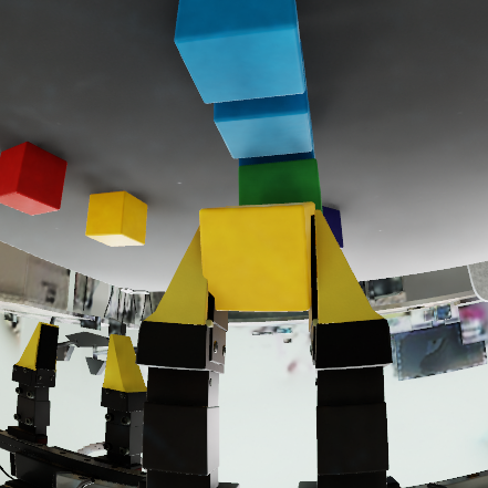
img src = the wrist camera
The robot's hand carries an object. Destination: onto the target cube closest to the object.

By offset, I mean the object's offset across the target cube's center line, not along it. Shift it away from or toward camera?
Away

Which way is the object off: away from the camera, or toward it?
toward

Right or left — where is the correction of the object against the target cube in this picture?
Right

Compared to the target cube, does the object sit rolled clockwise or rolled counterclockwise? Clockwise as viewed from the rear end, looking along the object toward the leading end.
Counterclockwise

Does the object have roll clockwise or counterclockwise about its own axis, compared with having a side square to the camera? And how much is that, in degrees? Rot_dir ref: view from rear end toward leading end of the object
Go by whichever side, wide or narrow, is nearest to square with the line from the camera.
Counterclockwise, 13°

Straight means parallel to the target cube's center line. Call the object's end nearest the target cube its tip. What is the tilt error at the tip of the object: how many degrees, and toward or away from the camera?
20° toward the camera

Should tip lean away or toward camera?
away

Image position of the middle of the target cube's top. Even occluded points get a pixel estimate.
[266, 138]

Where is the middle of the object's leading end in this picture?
[261, 205]

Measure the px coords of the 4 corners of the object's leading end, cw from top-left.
[197, 208], [228, 205], [314, 201], [303, 204]

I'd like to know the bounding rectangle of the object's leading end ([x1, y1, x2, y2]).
[197, 201, 314, 208]

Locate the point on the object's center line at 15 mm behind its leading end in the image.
[263, 253]

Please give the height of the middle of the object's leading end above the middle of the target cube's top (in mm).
24.8 mm

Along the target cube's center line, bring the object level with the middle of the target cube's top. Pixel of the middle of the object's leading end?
[258, 134]
